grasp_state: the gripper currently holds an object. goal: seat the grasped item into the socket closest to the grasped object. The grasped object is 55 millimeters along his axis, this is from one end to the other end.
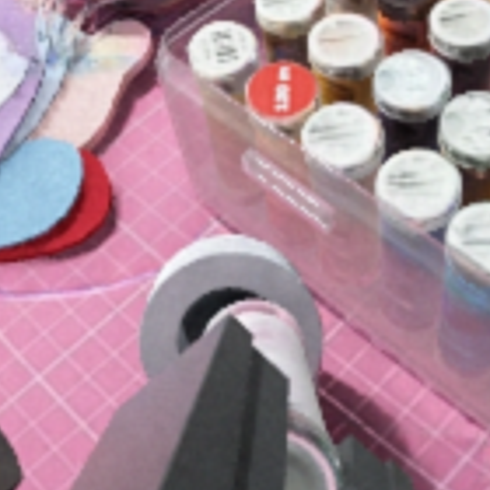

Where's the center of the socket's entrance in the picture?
(231, 342)

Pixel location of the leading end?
(252, 350)

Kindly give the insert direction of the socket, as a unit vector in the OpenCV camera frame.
[-0.01, 0.05, 1.00]

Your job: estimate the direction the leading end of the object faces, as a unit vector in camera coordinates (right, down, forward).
[-0.02, -0.03, 1.00]

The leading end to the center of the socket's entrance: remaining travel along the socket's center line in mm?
Hard to tell when looking along the axis: probably 0 to 13 mm. A look from the side would help.

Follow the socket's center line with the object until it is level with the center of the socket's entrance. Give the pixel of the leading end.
(251, 340)

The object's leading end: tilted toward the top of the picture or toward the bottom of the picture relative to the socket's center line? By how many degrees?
Hard to tell from this view: somewhere between 11° up and 23° down. A closer look or another angle would help.

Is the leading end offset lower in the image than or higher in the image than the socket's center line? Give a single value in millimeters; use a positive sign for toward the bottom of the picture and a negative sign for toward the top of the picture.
-0.5

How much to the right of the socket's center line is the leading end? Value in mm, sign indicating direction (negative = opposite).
+3.9

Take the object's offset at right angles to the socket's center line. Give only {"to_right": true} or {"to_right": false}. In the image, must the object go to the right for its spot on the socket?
{"to_right": false}

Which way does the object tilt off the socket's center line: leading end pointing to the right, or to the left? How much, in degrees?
Can't tell exactly from this view: probably between 12° left and 23° right. I'd look again from closer, or from another side.
